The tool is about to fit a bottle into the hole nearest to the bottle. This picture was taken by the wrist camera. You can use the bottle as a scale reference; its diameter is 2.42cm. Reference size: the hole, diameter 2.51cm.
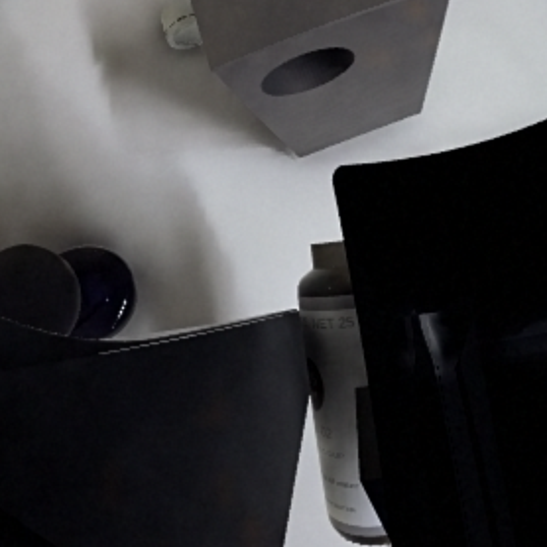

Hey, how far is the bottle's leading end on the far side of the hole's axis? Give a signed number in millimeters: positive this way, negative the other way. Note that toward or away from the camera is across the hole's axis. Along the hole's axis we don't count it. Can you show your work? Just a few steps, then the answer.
Leading end at [346, 240], hole at [308, 73]
Gap along the axis ≈ 42.7 mm
Pushed straight in, it lands at [284, 67]
Its miss has a component of 13.1 px toward the camera
Scale that way ≈ 1.52 px/mm
Offset = 13.1 / 1.52 = 8.6 mm
Answer: -8.6
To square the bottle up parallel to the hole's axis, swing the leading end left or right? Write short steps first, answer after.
Leading end at [346, 240]
50 mm back along its center line: [371, 452]
If it were straight, that would be at [422, 442]
The difference has a component of 51.6 px left
At about 4.37 px/mm, that's 51.6 / 4.37 = 11.8 mm
Its rear end leans asin(11.8 / 50) = 14° that way, so its leading end points right
Answer: Left
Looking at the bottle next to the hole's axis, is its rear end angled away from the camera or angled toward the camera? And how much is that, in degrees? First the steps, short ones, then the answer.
If it were straight, the bottle would be seen about 88° from end-on
It's seen about 90° from end-on
Its rear end leans 90 - 88 = 2° away from the camera, so its leading end points toward the camera
Answer: 2° away
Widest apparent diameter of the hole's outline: 99 px
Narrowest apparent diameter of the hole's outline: 36 px
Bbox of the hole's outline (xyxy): [260, 47, 355, 95]
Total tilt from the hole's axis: 14°
